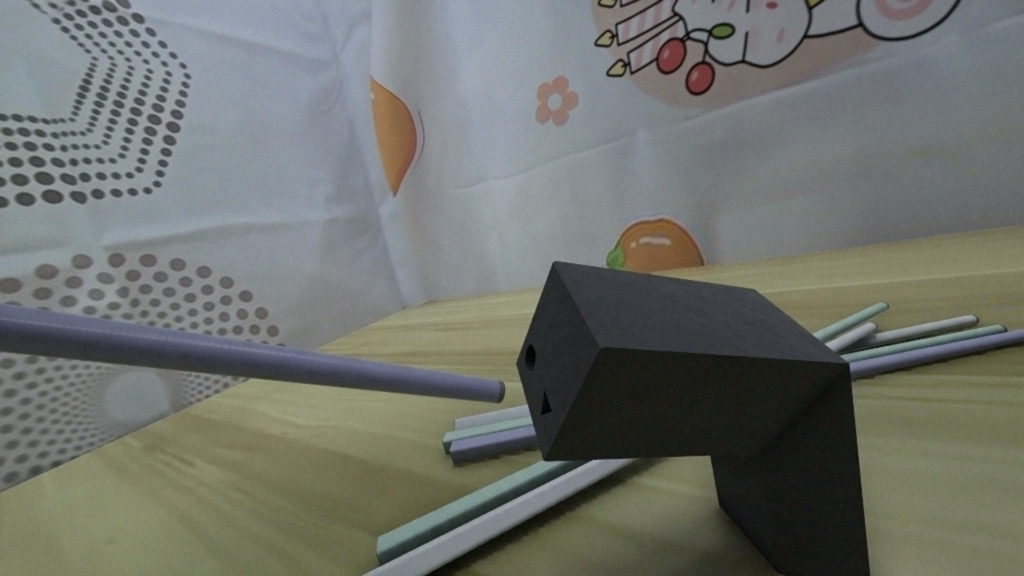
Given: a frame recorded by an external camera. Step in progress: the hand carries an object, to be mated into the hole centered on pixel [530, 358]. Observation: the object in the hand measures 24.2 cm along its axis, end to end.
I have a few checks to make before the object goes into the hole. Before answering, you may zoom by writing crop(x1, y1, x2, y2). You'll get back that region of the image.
crop(370, 266, 680, 576)
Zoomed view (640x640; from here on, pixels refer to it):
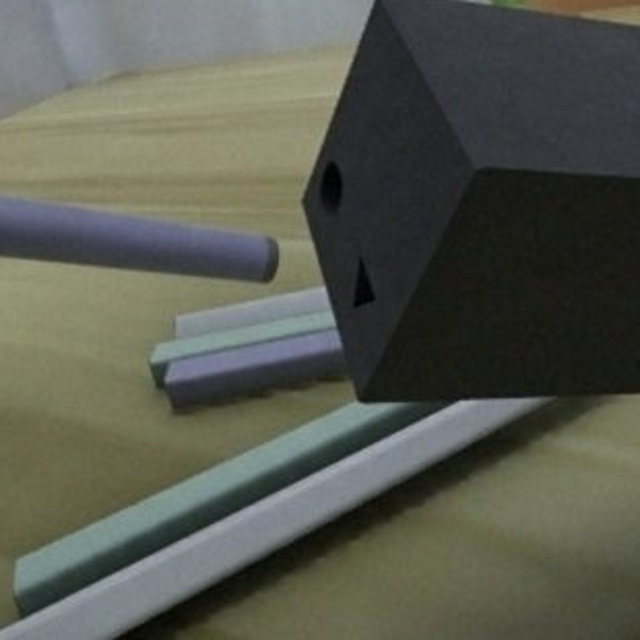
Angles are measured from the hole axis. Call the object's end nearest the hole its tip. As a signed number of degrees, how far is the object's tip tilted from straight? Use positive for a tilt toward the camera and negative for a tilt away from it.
-3°
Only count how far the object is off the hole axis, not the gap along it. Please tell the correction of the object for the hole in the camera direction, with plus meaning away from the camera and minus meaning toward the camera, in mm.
+8.8 mm
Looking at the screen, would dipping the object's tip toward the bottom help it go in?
No
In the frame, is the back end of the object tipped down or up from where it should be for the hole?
up
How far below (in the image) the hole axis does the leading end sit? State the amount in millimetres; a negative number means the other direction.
6.7
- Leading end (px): (272, 260)
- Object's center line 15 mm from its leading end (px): (101, 238)
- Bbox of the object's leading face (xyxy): [264, 237, 281, 284]
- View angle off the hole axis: 69 deg
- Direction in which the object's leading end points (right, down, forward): [0.92, 0.21, 0.33]
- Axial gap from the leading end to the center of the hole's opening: 8.8 mm
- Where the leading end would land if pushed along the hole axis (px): (364, 263)
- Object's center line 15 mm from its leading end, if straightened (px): (97, 256)
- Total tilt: 6 deg
